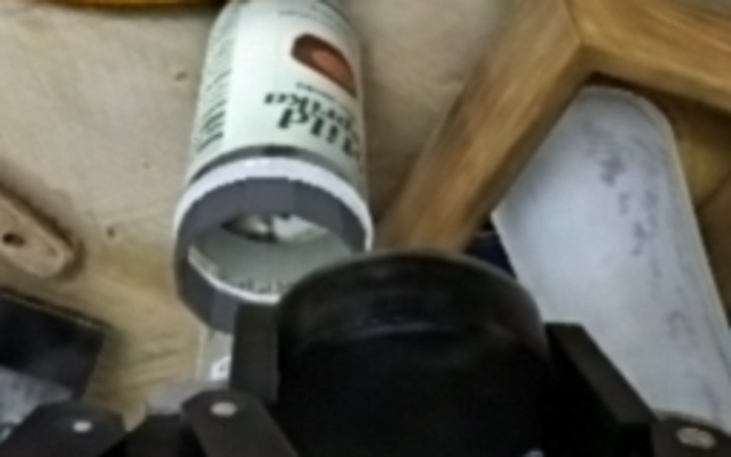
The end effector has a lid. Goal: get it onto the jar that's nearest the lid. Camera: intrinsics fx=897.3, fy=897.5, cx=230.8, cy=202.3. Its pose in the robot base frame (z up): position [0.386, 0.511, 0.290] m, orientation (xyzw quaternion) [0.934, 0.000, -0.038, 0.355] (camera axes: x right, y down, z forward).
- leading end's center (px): [400, 344]
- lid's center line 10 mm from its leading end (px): [405, 387]
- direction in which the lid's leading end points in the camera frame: [0.06, -0.66, 0.75]
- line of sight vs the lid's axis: 51 deg
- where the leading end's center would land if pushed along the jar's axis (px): [389, 222]
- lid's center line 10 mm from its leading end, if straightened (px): [404, 387]

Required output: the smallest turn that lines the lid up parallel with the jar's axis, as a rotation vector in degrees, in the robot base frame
[0, -1, 0]

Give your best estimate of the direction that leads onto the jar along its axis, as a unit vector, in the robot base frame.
[0.00, 0.00, -1.00]

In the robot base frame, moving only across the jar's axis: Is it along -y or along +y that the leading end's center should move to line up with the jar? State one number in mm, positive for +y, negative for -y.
-19.5

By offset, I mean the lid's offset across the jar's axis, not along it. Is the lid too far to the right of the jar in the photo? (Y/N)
Y

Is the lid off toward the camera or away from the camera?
toward the camera

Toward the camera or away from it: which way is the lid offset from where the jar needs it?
Toward
